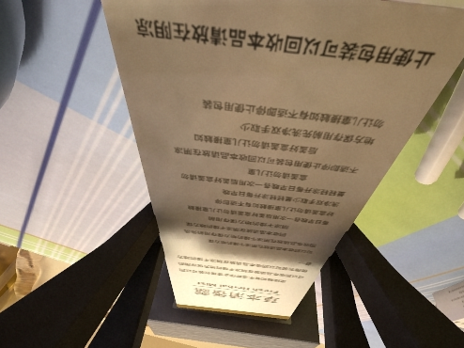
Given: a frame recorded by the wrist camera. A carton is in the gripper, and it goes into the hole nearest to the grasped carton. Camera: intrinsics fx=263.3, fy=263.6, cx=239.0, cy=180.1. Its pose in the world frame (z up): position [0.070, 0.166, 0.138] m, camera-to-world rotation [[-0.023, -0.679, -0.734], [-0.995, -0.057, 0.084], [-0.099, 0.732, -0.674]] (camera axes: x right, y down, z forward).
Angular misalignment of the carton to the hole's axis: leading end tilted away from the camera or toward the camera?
toward
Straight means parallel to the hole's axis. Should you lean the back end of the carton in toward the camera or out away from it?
toward
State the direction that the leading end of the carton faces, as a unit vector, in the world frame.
[-0.99, 0.10, 0.04]
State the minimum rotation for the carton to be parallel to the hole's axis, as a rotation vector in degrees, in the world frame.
[0, -2, 0]
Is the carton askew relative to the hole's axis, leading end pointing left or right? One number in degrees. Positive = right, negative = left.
+1
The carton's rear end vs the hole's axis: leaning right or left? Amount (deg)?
left, 1°
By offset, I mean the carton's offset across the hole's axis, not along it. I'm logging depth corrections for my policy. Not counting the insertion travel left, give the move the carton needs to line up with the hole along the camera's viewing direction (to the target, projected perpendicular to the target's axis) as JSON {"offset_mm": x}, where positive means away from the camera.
{"offset_mm": 1.8}
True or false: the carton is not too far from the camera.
True
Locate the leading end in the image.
(235, 283)
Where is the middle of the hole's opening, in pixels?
(235, 283)
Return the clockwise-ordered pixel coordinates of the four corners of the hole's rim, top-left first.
(190, 251), (285, 264), (286, 321), (177, 305)
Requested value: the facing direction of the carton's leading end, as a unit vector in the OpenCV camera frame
[-0.08, 0.70, 0.71]
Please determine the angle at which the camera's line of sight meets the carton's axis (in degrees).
23°
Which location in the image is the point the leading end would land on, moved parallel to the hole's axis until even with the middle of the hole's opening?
(235, 286)
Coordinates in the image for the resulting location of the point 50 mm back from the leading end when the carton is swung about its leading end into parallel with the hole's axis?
(243, 240)
